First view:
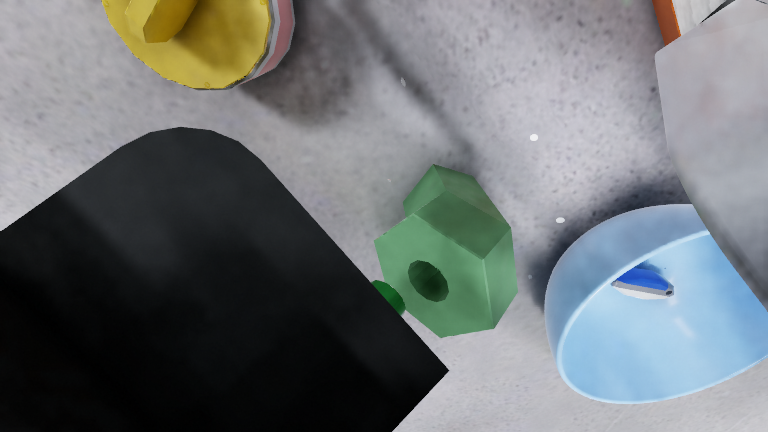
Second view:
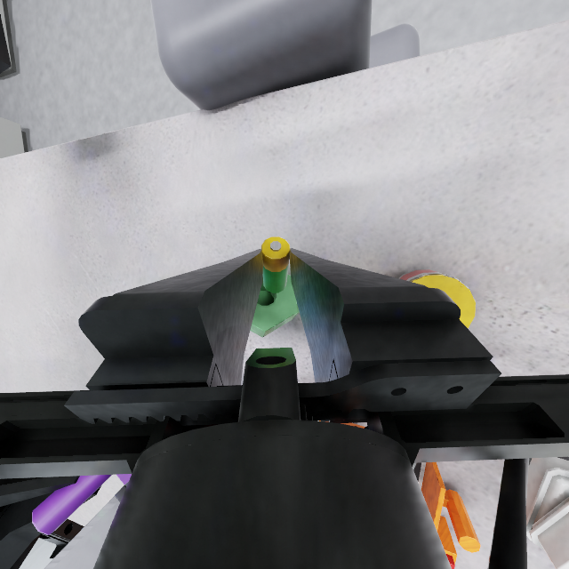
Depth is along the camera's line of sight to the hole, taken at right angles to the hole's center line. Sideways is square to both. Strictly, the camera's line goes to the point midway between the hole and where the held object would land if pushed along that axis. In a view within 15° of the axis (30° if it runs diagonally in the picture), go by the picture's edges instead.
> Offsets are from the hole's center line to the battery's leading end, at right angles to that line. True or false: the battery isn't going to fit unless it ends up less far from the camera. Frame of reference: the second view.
True

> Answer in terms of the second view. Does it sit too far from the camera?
Yes.

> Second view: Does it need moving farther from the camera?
No.

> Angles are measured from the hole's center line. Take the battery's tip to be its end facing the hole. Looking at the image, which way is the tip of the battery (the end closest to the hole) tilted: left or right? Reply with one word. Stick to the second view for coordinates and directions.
right

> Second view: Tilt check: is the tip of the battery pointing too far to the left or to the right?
right

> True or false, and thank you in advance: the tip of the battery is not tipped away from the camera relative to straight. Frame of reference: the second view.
True

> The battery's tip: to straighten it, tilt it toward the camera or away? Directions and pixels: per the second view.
Away, by 2.3°.

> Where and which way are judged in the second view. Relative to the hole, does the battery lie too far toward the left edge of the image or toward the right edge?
It lies too far toward the right edge.
